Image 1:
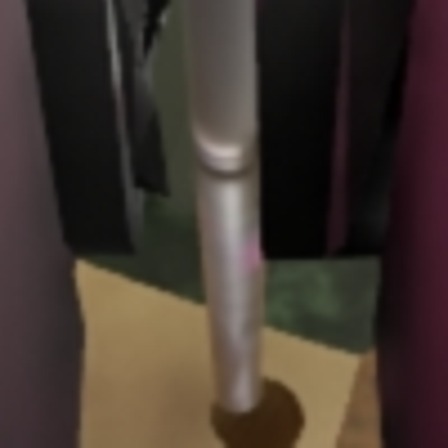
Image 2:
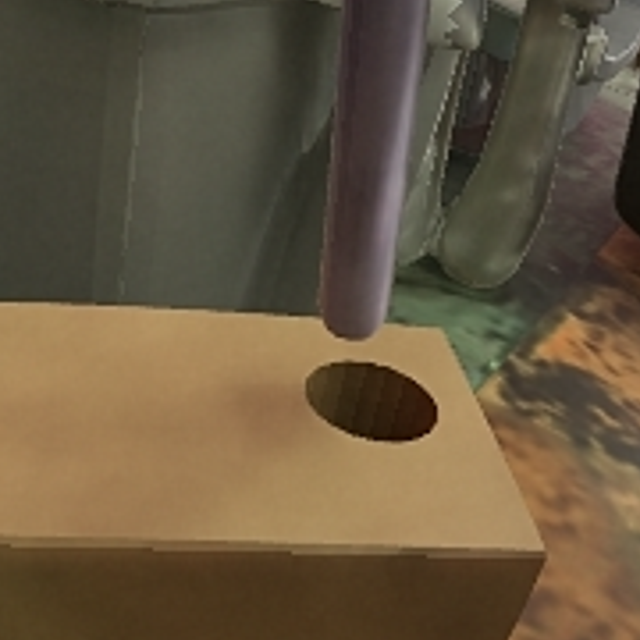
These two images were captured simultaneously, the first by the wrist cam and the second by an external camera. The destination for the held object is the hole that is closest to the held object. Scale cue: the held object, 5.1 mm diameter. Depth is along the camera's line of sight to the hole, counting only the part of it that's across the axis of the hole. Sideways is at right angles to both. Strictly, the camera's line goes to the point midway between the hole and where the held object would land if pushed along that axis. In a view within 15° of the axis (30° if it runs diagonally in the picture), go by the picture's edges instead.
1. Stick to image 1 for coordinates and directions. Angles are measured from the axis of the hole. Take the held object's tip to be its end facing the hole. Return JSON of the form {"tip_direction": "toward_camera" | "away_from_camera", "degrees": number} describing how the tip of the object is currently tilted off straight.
{"tip_direction": "away_from_camera", "degrees": 12.2}

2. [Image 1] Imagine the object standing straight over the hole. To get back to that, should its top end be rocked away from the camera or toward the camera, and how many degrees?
Away from the camera, 12.2 degrees.

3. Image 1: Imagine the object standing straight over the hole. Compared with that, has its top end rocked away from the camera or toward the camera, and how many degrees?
Toward the camera, 12.2 degrees.

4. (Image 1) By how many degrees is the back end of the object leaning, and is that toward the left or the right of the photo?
6.1°, toward the left.

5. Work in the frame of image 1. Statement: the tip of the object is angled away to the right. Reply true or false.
true

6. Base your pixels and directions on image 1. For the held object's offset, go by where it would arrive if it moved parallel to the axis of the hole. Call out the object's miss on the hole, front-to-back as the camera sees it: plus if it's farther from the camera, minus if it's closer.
-1.9 mm

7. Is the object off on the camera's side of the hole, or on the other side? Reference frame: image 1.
the camera's side

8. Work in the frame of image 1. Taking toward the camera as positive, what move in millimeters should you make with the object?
-1.9 mm

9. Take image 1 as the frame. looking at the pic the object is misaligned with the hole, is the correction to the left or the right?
to the right

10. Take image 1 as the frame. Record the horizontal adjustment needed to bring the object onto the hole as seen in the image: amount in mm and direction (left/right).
3.3 mm right
